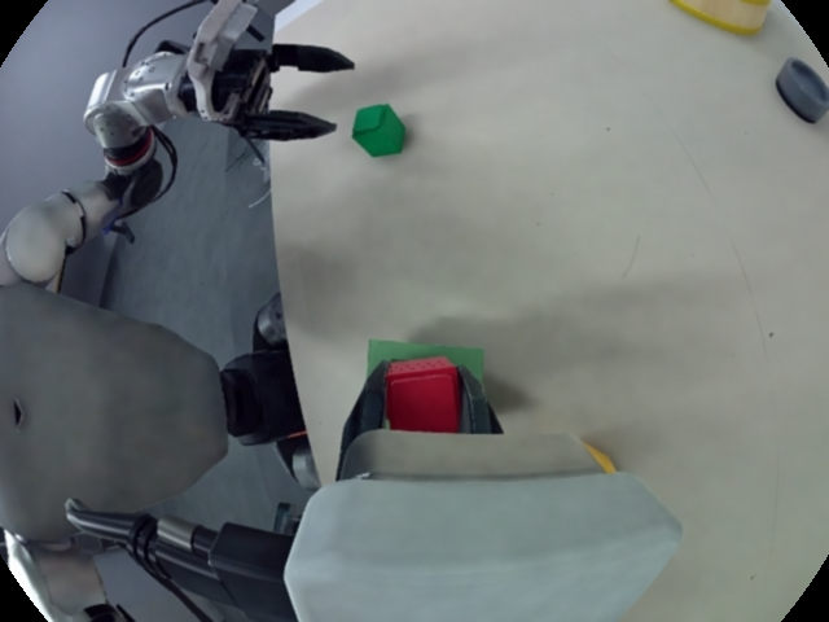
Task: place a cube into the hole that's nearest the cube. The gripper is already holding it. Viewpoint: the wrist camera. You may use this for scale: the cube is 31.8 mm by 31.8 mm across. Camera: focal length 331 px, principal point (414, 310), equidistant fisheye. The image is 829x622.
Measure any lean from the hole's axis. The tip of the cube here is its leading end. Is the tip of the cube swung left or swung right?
It's swung right.
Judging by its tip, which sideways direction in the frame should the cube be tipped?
Left
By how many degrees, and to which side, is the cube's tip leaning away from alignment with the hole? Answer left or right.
4 degrees, right
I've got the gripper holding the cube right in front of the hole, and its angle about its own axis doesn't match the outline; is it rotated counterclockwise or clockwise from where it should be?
It's rotated 12° counterclockwise from where it should be.
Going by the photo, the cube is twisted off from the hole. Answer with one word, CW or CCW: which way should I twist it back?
CW
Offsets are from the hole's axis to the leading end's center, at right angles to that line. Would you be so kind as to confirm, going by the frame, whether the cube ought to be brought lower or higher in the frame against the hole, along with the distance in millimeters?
Lower, 2.0 mm
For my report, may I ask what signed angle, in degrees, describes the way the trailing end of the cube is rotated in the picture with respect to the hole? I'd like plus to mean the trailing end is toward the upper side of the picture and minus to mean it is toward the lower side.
-12°
